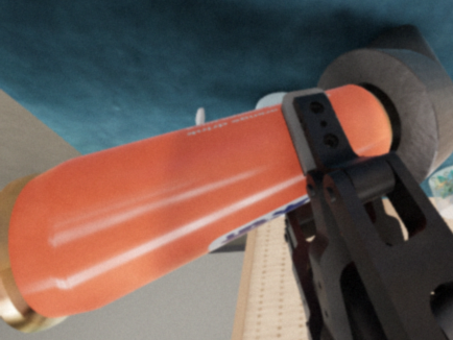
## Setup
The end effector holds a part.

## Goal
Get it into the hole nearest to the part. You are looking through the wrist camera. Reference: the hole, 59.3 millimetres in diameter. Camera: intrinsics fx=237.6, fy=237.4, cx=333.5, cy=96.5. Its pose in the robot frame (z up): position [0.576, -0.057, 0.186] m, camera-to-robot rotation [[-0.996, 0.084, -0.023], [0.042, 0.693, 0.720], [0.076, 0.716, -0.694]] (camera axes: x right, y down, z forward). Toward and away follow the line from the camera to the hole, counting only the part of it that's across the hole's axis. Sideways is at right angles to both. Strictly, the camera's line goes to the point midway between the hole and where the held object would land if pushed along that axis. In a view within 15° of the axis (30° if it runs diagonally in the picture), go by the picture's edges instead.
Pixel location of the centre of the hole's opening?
(362, 123)

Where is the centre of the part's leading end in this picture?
(366, 122)

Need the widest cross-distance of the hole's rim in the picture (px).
86 px

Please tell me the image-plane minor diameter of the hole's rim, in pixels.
66 px

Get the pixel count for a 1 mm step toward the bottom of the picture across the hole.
1.4

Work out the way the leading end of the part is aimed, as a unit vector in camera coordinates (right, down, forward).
[0.84, -0.24, 0.49]

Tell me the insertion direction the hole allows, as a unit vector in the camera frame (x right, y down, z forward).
[0.68, -0.13, 0.72]

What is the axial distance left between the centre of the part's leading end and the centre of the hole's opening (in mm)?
7.1 mm

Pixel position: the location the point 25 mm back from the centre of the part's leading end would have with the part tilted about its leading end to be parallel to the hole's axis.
(341, 131)

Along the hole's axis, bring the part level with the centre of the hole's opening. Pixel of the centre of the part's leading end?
(372, 120)

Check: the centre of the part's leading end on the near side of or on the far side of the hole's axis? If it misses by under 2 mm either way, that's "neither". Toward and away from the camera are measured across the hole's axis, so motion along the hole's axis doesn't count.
near side

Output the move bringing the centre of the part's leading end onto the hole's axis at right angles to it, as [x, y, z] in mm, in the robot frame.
[6.3, 6.5, -2.7]

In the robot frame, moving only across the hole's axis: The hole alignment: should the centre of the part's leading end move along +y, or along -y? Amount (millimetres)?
+y, 6.5 mm

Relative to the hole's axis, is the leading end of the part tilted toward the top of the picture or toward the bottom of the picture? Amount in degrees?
up, 1°

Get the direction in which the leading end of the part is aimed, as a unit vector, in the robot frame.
[-0.87, 0.22, -0.45]

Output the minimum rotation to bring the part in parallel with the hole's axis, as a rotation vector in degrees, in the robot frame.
[5, -9, -14]

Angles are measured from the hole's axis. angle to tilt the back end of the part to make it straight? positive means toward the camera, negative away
+17°
